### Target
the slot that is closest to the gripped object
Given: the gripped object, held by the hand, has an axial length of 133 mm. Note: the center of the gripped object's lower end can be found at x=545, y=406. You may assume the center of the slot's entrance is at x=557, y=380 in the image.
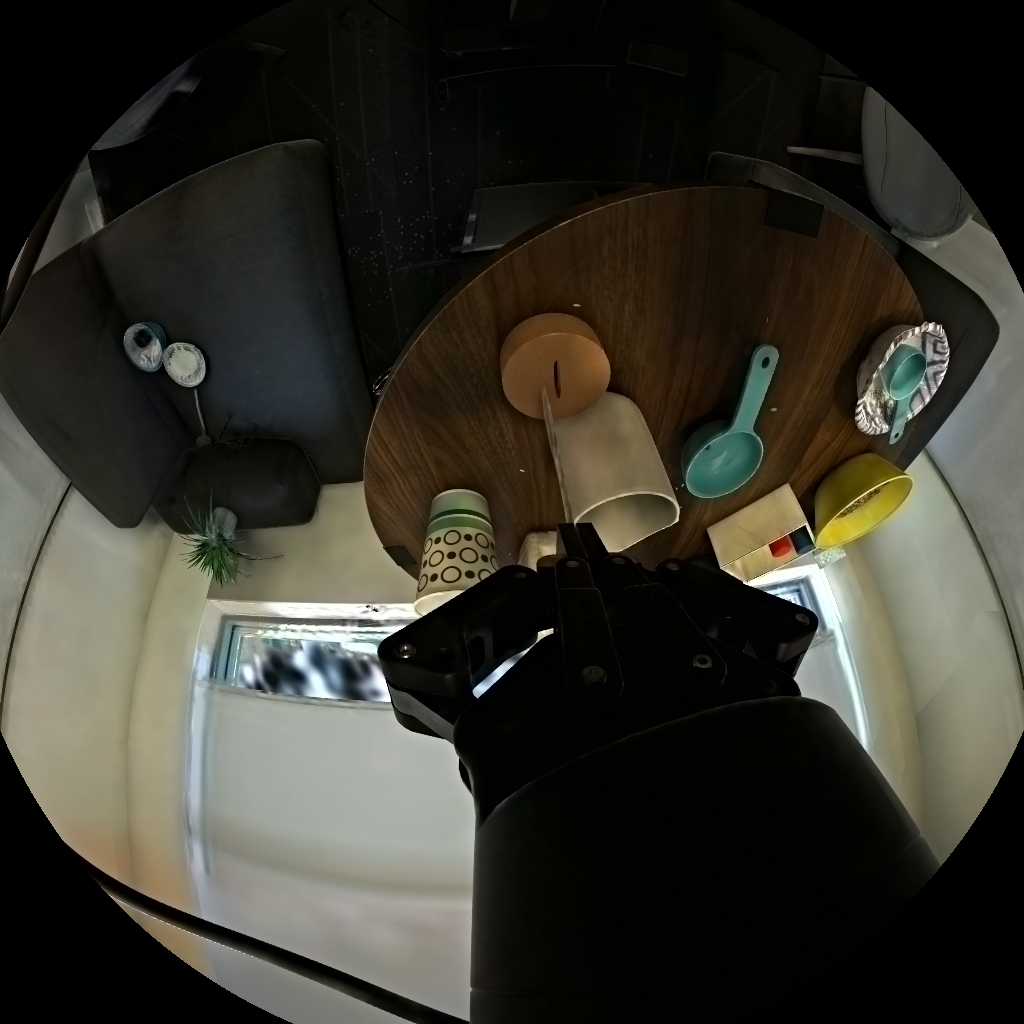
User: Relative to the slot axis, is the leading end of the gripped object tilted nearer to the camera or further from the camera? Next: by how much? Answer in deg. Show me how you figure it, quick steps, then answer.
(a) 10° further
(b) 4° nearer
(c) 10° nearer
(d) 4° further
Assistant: If it were straight, the gripped object would be seen about 41° from end-on
It's seen about 31° from end-on
Its back end leans 41 - 31 = 10° nearer to the camera, so its leading end points further from the camera
Answer: a
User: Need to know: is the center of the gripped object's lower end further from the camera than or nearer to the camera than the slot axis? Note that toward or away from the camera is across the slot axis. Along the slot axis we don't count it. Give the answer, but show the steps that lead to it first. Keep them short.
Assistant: Leading end at x=545, y=406, slot at x=557, y=380
Gap along the axis ≈ 8.2 mm
Pushed straight in, it lands at x=543, y=398
Its miss has a component of 14.8 px further from the camera
Scale that way ≈ 1.16 px/mm
Offset = 14.8 / 1.16 = 12.8 mm
Answer: further
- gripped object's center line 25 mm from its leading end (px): x=550, y=426
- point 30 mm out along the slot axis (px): x=565, y=410
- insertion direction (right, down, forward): [-0.07, -0.83, 0.56]
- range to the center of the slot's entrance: 25.6 cm
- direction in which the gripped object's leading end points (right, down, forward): [-0.05, -0.72, 0.69]
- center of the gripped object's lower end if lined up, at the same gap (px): x=559, y=387
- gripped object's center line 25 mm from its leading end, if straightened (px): x=550, y=432
